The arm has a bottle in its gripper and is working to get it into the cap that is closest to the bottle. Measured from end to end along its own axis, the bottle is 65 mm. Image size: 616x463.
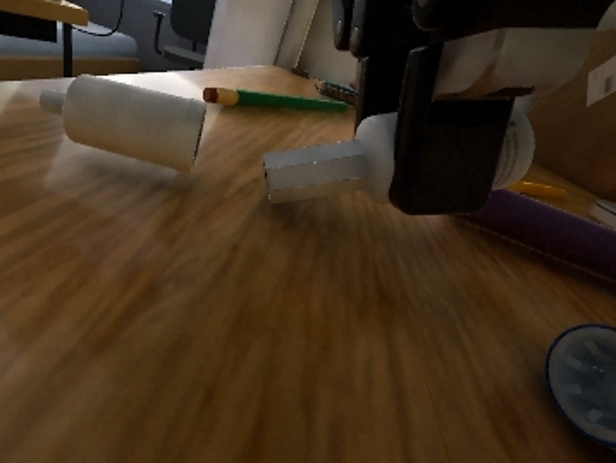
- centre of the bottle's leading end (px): (266, 178)
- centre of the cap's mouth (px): (199, 139)
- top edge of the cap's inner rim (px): (206, 108)
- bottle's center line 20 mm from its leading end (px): (336, 167)
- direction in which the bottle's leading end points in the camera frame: [-0.99, 0.15, 0.01]
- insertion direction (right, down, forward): [-0.96, -0.22, -0.18]
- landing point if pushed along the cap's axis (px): (194, 160)
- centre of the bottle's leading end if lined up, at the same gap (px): (272, 157)
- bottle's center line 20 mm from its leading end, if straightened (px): (330, 193)

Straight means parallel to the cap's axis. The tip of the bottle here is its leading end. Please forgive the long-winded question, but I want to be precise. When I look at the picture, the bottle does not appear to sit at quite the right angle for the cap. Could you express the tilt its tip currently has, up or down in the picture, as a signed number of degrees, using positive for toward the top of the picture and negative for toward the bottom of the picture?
-22°

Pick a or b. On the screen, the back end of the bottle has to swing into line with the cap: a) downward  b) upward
a

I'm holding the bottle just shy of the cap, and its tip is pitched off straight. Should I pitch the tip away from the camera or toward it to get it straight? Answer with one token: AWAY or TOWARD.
TOWARD
